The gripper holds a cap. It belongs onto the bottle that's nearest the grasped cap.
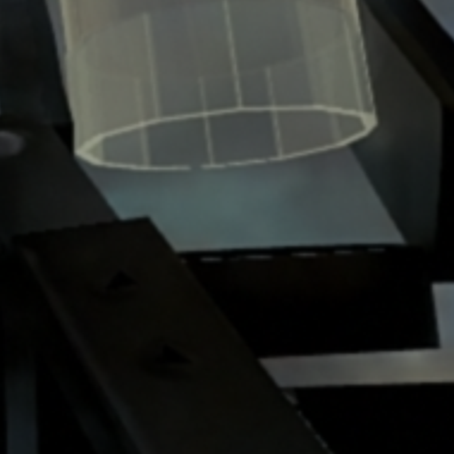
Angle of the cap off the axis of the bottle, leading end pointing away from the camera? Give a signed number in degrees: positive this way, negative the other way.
-8
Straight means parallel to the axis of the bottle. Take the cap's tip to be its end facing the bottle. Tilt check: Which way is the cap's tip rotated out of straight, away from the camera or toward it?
The tip is rotated 8° toward the camera.
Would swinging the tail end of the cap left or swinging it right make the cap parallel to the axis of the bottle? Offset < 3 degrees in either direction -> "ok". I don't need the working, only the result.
ok
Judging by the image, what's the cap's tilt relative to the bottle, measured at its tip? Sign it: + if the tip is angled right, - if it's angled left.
2°
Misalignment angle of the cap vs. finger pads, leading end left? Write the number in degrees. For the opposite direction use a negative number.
0
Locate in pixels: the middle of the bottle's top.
(224, 141)
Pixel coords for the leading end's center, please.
(235, 251)
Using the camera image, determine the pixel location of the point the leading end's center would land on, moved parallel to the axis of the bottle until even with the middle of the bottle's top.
(220, 138)
